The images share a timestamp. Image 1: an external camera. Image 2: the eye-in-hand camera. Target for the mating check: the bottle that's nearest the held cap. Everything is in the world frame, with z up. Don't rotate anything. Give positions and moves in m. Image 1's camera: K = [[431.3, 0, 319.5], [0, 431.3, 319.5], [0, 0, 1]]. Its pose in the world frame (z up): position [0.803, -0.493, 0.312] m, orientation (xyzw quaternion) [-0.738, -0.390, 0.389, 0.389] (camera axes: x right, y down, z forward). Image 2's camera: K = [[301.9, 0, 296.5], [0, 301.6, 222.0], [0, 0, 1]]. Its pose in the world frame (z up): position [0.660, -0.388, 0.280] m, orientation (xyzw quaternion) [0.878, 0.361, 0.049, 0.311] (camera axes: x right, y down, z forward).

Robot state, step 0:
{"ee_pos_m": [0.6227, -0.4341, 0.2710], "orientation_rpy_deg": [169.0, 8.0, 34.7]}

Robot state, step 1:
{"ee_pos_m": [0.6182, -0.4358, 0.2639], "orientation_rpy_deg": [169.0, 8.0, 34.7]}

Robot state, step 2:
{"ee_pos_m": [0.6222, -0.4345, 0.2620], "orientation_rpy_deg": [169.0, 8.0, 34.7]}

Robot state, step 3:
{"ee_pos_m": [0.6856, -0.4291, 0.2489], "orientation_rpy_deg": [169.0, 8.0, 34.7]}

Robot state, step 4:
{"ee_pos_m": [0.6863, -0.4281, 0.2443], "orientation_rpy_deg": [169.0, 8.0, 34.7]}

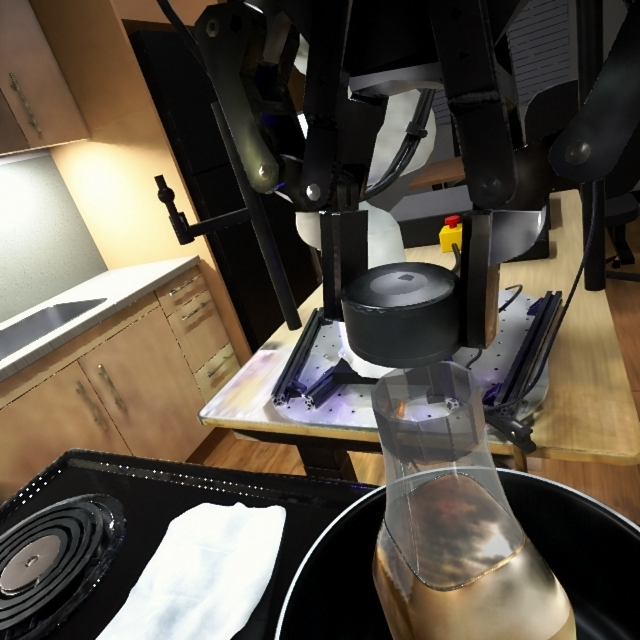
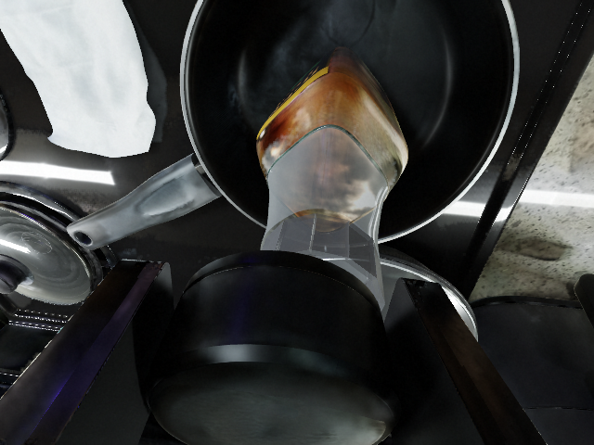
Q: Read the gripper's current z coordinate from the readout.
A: 0.2443
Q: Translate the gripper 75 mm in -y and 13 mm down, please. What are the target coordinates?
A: [0.6863, -0.5031, 0.2313]
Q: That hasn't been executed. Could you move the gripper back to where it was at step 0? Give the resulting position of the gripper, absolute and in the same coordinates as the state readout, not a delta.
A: [0.6227, -0.4341, 0.2710]
